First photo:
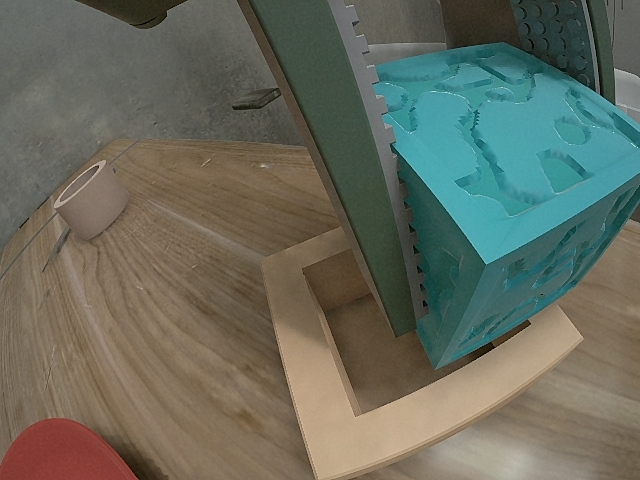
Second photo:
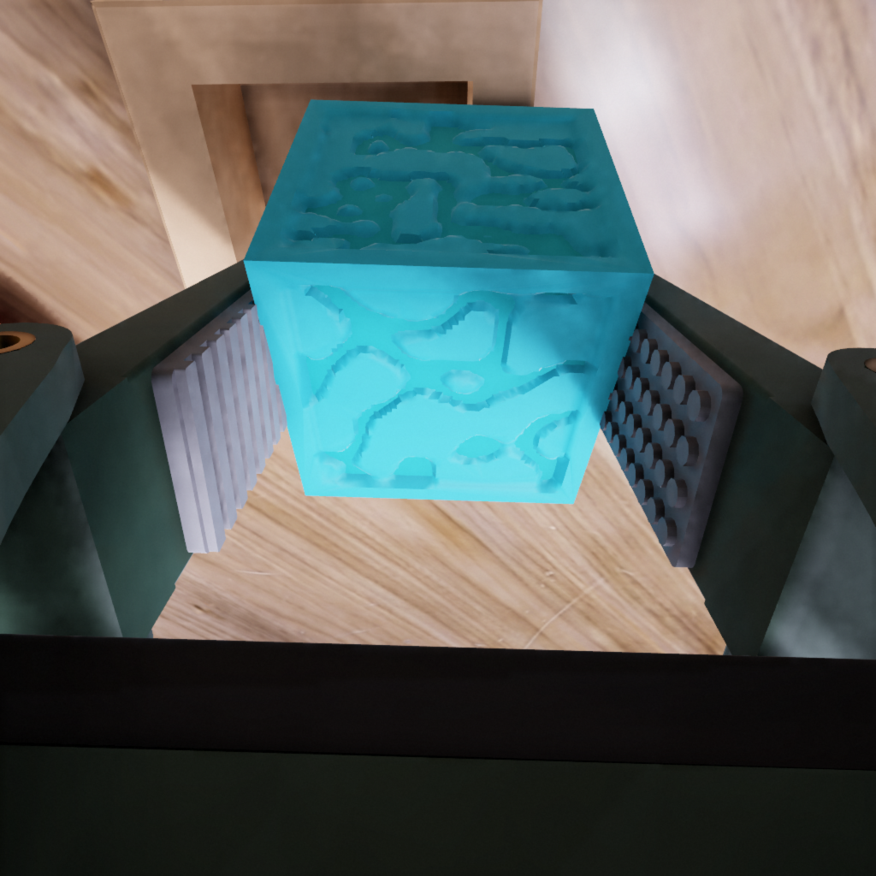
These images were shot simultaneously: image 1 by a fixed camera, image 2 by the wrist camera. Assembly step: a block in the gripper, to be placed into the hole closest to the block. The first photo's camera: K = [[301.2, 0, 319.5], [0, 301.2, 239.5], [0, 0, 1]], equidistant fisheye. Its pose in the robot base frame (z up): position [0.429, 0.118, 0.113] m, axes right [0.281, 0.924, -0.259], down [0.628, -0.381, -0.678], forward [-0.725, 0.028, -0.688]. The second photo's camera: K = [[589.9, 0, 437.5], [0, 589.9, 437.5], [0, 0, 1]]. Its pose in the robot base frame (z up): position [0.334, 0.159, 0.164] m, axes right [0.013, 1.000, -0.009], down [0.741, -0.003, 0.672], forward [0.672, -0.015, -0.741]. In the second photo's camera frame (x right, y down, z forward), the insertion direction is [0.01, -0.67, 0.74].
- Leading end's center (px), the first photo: [470, 254]
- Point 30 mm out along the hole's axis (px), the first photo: [402, 220]
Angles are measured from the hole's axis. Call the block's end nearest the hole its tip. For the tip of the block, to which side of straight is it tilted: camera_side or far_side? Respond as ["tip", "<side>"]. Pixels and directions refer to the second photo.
["tip", "camera_side"]
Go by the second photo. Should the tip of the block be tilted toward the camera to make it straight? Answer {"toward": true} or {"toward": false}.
{"toward": false}
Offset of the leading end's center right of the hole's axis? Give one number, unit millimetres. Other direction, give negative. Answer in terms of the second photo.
21.1
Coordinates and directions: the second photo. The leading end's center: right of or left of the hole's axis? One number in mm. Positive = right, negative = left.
21.1
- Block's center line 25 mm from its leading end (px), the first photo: [487, 194]
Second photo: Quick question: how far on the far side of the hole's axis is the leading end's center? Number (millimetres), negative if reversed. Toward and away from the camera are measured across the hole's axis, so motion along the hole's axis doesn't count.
-4.1
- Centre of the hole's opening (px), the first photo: [407, 296]
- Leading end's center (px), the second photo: [447, 233]
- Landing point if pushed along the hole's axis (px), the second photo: [447, 222]
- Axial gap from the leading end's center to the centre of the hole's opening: 5.7 mm
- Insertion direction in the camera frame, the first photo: [0.26, 0.68, 0.69]
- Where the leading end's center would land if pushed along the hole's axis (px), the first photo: [468, 266]
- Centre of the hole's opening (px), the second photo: [347, 222]
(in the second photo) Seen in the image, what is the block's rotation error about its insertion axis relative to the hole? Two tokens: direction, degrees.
clockwise 2
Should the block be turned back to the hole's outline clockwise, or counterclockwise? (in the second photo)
counterclockwise
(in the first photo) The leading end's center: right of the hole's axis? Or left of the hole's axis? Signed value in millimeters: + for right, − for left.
17.7
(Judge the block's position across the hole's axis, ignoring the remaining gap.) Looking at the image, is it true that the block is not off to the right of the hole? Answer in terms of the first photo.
No
